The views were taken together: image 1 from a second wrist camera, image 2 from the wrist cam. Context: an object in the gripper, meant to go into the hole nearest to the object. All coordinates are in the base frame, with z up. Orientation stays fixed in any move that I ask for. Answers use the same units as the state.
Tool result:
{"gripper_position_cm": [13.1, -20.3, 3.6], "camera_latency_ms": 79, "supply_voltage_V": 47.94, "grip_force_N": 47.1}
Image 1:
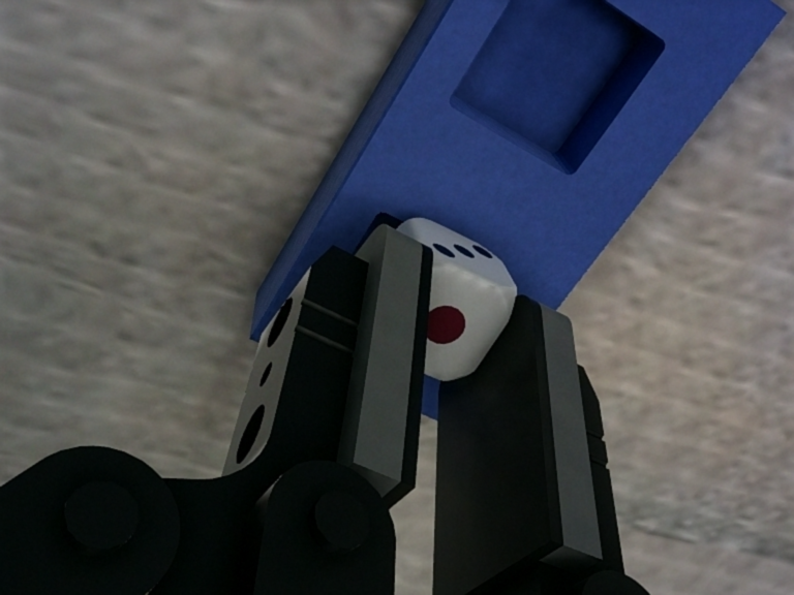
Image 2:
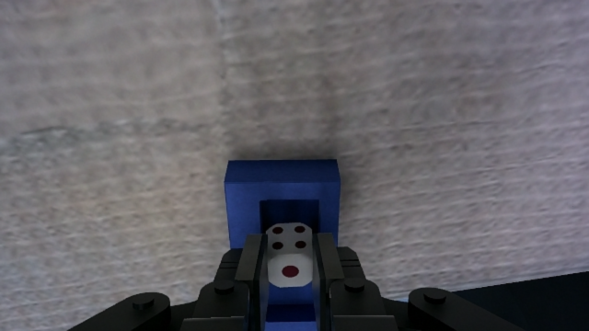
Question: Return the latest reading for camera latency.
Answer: 79 ms
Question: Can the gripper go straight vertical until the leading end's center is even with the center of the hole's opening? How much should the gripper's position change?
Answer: [0.0, 0.0, -0.1]
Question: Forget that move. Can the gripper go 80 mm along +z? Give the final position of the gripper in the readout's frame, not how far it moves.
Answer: [13.1, -20.3, 11.6]
